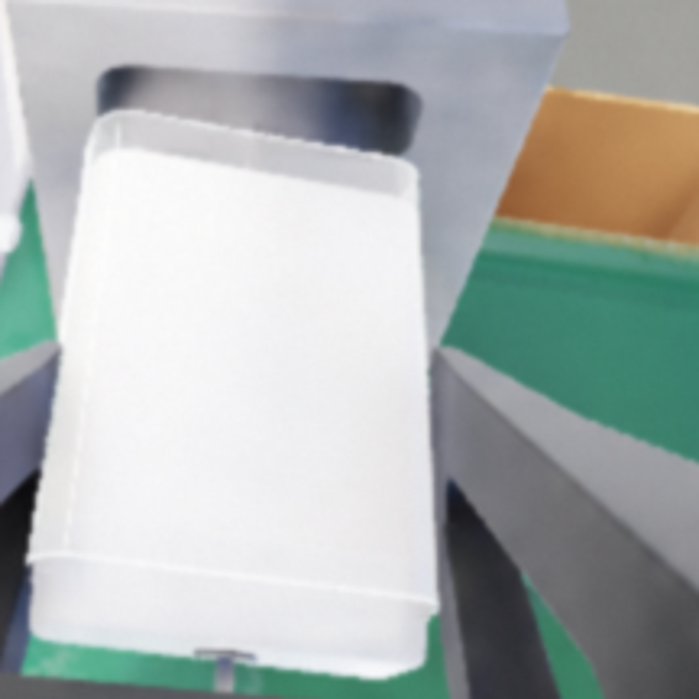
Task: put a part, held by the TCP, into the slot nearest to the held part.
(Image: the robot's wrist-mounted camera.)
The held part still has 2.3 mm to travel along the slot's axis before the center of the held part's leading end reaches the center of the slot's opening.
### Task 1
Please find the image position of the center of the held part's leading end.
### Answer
(252, 123)

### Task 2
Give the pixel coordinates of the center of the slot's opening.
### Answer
(256, 115)

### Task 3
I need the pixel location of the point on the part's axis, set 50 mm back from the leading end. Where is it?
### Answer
(230, 561)

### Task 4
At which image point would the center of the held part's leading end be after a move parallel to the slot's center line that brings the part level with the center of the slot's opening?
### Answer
(253, 108)

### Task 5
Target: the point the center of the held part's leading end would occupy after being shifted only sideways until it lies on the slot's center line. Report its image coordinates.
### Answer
(256, 130)

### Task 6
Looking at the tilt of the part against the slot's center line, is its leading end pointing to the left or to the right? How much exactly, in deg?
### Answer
Right, 0.8 deg

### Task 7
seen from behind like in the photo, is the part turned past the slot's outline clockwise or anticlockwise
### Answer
clockwise

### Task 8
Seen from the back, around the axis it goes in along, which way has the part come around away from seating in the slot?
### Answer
Clockwise

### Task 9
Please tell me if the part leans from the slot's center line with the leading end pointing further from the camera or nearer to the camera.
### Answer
Nearer

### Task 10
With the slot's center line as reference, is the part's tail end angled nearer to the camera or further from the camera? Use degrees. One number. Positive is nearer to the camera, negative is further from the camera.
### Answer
-3.3

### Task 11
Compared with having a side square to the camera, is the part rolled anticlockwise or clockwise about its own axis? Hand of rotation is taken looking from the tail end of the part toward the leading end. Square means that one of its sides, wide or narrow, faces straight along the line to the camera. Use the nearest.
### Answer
Clockwise

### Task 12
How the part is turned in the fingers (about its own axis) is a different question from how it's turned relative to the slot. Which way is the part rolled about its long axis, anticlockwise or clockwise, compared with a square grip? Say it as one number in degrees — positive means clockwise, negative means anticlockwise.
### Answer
14.9

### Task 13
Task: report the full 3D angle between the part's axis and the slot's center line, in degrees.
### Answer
3.4 deg
